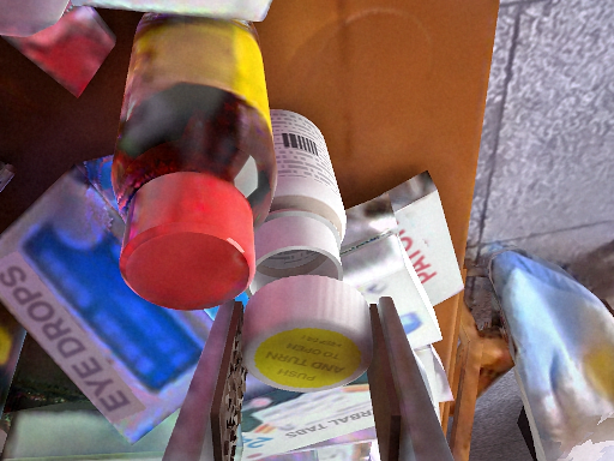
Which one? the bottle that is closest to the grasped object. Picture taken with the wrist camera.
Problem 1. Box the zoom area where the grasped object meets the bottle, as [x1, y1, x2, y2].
[220, 230, 410, 420]
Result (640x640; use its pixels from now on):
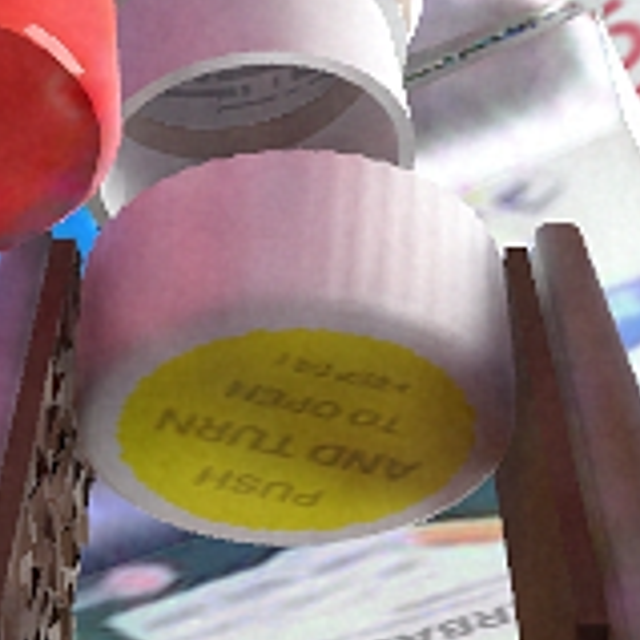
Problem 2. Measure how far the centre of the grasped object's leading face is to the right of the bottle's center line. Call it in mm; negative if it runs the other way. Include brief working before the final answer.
Leading end at (293, 290), bottle at (251, 170)
Gap along the axis ≈ 12.3 mm
Pushed straight on, it lands at (275, 185)
Its miss has a component of 21.6 px right
Scale that way ≈ 10.75 px/mm
Offset = 21.6 / 10.75 = 2.0 mm
=> 2.0
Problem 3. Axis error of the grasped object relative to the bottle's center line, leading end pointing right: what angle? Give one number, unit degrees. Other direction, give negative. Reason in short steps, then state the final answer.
Leading end at (293, 290)
10 mm back along its center line: (295, 385)
If it were straight, that would be at (310, 384)
The difference has a component of 15.0 px left
At about 11.77 px/mm, that's 15.0 / 11.77 = 1.3 mm
Its tail end leans asin(1.3 / 10) = 7° that way, so its leading end points right
=> 7
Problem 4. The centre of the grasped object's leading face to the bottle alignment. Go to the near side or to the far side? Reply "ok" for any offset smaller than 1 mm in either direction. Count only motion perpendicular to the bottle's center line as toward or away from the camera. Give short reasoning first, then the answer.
Leading end at (293, 290), bottle at (251, 170)
Gap along the axis ≈ 12.3 mm
Pushed straight on, it lands at (275, 185)
Its miss has a component of 18.4 px to the far side
Scale that way ≈ 7.04 px/mm
Offset = 18.4 / 7.04 = 2.6 mm
=> near side
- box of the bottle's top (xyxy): [84, 52, 414, 275]
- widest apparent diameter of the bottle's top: 336 px
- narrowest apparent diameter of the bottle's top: 219 px
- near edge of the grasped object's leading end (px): (271, 150)
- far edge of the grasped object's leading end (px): (313, 410)
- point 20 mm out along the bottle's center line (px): (280, 348)
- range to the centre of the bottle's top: 17.4 cm
